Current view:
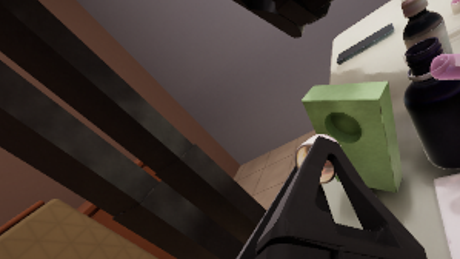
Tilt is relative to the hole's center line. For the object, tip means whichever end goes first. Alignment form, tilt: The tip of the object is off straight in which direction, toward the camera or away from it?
The tip is off straight by 16° away from the camera.
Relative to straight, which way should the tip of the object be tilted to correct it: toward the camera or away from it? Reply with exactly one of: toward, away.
toward
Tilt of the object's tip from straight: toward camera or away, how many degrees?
Away, 16°
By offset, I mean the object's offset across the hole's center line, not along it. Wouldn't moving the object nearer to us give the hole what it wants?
No
